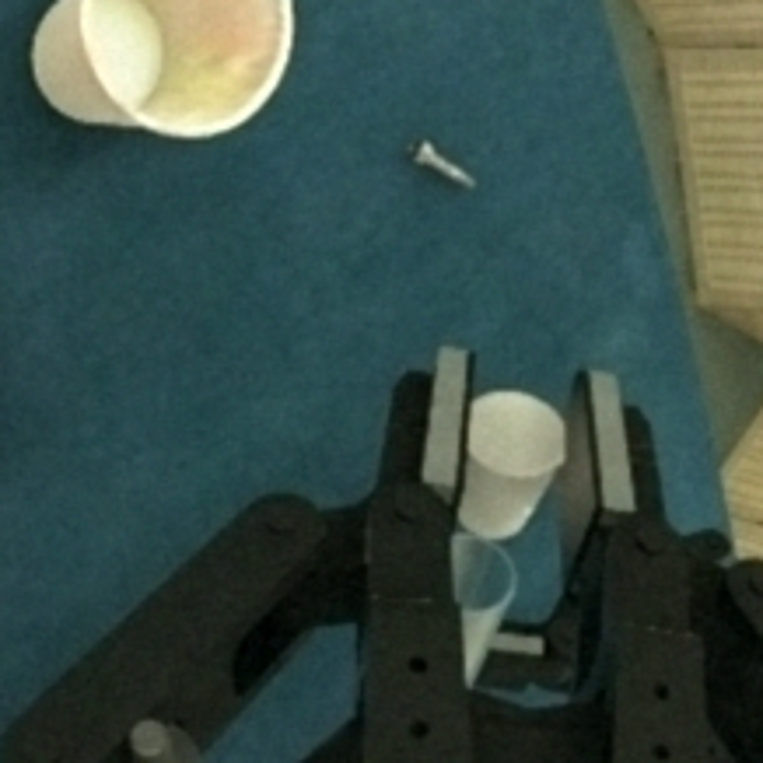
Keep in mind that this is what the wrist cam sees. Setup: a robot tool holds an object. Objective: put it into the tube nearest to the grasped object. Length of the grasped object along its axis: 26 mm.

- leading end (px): x=490, y=509
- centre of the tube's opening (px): x=469, y=572
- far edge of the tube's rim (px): x=481, y=539
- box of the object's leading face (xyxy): [454, 480, 525, 540]
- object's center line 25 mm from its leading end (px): x=514, y=435
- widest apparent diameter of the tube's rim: 86 px
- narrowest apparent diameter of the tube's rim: 70 px
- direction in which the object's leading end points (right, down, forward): [-0.18, 0.65, 0.74]
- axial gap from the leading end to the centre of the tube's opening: 15.1 mm
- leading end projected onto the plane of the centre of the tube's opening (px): x=476, y=548
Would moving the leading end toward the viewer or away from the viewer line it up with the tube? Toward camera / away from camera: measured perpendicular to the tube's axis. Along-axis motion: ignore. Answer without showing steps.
toward
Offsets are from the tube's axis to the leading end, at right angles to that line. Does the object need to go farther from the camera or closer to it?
Closer to the camera, by 6.4 mm.
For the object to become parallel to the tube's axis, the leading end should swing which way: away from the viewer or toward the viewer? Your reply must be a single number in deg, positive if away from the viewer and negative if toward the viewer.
-2
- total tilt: 2°
